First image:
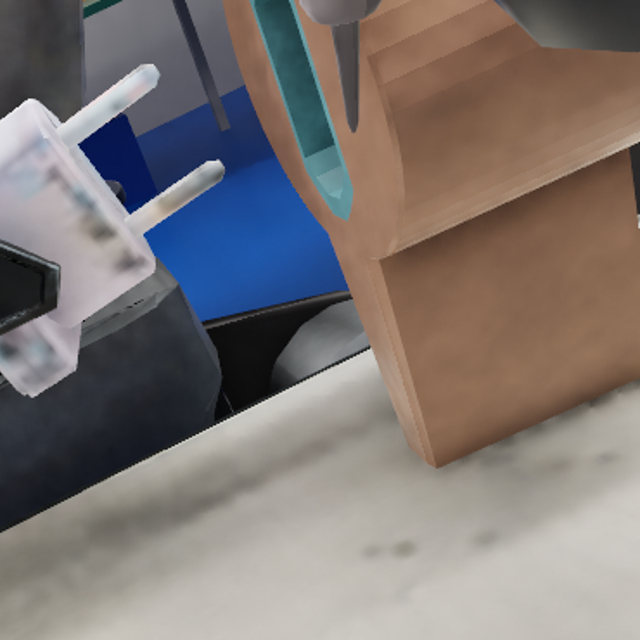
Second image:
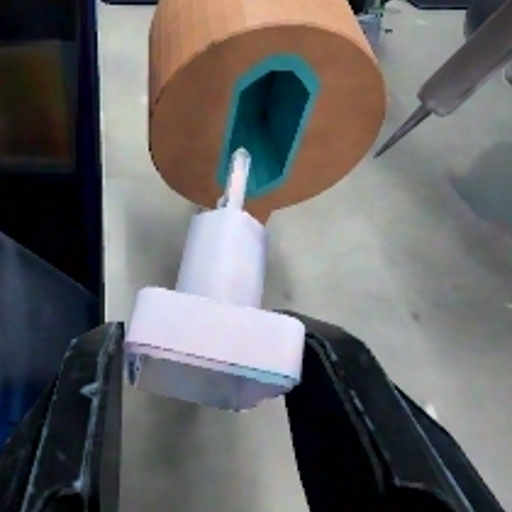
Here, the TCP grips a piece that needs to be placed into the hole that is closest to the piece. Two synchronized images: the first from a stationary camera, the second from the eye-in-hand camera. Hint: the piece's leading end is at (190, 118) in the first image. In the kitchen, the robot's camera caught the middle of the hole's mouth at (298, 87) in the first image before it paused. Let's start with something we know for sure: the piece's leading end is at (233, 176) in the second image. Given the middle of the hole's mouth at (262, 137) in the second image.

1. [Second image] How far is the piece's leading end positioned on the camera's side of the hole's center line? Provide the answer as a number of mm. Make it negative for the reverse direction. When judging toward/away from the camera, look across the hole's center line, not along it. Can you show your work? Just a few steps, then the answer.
The second image: leading end at (233, 176), hole at (262, 137)
The first image: leading end at (190, 118), hole at (298, 87)
Let g be the gap along the axis, d the offset away from the second image's camera, and s the offset to the right in the second image
s ≈ -8.2 mm
In the second image it looks 6.6 mm out along the axis: 0.66 g + 0.75 d + 0.04 s = 6.6
In the first image it looks 17.0 mm out along the axis: 0.95 g - 0.04 d - 0.3 s = 17.0
Solving: g = 15.1 mm, d = -4.1 mm
=> 4.1

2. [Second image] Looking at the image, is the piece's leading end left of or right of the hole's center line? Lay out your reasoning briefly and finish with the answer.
Leading end at (233, 176), hole at (262, 137)
Gap along the axis ≈ 15.1 mm
Pushed straight in, it lands at (227, 133)
Its miss has a component of 34.3 px left
Scale that way ≈ 4.17 px/mm
Offset = 34.3 / 4.17 = 8.2 mm
=> Left

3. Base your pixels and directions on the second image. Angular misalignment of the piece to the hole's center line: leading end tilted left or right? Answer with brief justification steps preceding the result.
Leading end at (233, 176)
30 mm back along its center line: (211, 297)
If it were straight, that would be at (249, 285)
The difference has a component of 41.3 px left
At about 5.09 px/mm, that's 41.3 / 5.09 = 8.1 mm
Its back end leans asin(8.1 / 30) = 16° that way, so its leading end points right
=> Right

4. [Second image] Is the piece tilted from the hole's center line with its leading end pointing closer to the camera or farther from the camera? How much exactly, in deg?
9° closer
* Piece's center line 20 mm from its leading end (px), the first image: (90, 189)
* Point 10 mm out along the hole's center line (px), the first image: (237, 115)
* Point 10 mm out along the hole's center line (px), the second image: (268, 165)
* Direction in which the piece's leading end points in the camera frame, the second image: [0.22, -0.90, 0.37]
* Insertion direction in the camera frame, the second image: [0.00, -0.81, 0.58]
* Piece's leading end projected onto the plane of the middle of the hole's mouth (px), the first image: (276, 78)
